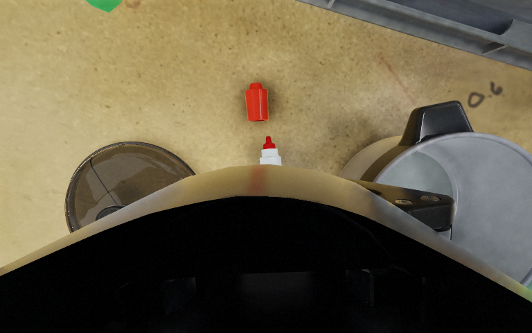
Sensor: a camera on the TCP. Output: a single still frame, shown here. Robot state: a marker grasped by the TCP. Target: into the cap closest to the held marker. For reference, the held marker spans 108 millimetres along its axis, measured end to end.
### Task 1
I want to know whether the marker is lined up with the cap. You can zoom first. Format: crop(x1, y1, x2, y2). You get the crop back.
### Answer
crop(220, 80, 320, 180)
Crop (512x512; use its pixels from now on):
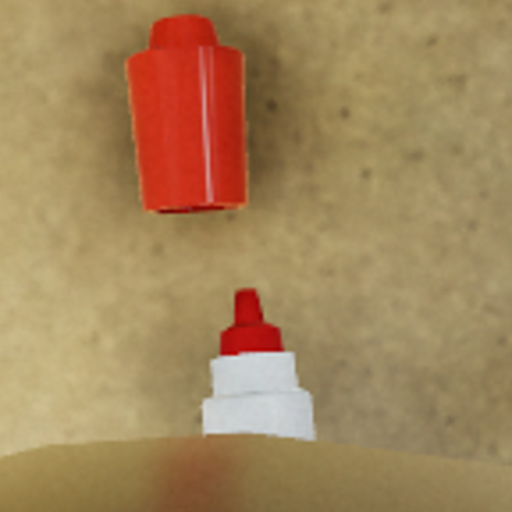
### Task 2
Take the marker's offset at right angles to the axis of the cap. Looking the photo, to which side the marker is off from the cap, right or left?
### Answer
Right
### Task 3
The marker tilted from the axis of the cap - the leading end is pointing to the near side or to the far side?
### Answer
Far side
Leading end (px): (246, 290)
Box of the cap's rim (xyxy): [152, 205, 238, 213]
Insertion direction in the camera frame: [-0.07, -0.99, -0.15]
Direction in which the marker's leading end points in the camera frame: [-0.09, -1.00, 0.00]
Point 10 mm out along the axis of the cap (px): (200, 274)
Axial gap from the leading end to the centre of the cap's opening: 13 mm
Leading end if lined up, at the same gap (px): (201, 292)
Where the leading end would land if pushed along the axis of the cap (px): (240, 202)
